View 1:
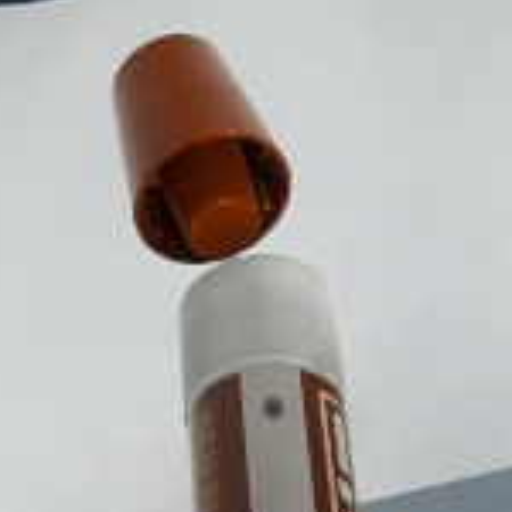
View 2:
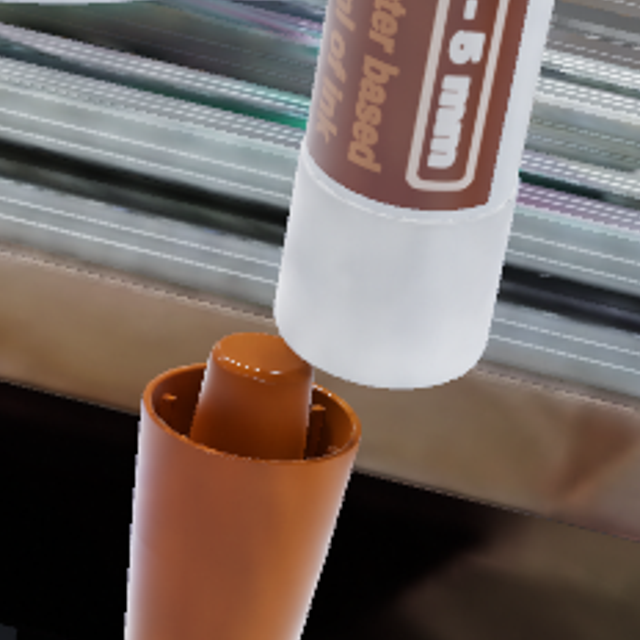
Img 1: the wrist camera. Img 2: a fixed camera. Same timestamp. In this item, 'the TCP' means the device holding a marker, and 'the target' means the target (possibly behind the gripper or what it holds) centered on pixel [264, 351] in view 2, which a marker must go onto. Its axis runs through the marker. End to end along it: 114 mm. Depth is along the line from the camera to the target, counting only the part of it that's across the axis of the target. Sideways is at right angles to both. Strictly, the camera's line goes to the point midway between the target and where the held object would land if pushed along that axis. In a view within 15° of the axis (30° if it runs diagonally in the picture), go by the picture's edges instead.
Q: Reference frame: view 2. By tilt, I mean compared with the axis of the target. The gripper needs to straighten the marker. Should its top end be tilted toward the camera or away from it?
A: away
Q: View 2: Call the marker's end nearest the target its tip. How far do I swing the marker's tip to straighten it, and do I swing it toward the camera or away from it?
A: 11°, toward the camera
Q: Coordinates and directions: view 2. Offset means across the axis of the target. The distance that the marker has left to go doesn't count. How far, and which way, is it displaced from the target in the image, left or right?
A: 9.1 mm right
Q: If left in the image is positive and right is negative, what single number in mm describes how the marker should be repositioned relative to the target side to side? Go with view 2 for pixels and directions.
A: +9.1 mm
